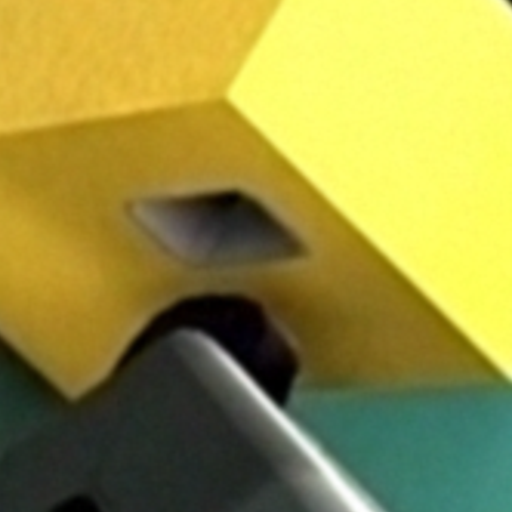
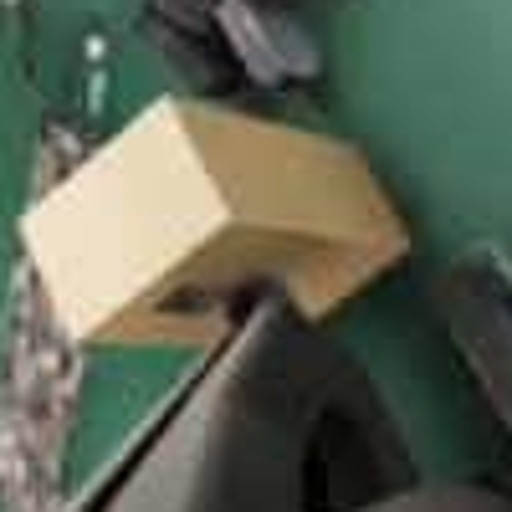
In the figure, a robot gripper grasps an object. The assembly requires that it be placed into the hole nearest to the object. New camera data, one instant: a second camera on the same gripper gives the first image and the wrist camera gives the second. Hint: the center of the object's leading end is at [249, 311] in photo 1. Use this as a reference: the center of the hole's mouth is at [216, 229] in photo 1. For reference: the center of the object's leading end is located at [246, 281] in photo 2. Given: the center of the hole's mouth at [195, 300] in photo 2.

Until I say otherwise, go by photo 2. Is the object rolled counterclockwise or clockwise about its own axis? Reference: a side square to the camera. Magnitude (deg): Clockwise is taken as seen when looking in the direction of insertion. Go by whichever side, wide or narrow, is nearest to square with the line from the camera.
21 degrees counterclockwise

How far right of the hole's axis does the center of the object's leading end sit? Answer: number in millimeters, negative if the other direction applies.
+6.3

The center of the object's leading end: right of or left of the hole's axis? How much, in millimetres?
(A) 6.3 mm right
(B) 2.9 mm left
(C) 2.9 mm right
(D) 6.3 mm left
A

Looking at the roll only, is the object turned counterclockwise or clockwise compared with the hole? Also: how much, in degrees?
7 degrees clockwise

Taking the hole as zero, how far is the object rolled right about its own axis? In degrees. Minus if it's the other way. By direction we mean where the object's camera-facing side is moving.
+7

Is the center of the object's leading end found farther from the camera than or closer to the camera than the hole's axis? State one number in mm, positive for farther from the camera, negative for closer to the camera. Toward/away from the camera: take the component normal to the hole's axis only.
-0.8

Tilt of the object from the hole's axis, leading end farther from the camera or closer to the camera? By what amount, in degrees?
3 degrees closer

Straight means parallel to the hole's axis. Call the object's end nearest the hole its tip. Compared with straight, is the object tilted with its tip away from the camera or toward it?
It's tilted with its tip toward the camera.

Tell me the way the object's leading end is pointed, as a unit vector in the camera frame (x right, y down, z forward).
[-0.44, -0.79, 0.43]

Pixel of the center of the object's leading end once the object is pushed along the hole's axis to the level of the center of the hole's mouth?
[242, 273]

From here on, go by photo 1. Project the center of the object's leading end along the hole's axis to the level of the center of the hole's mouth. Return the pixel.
[257, 296]

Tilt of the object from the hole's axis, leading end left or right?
Right

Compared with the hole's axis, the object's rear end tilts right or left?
Left
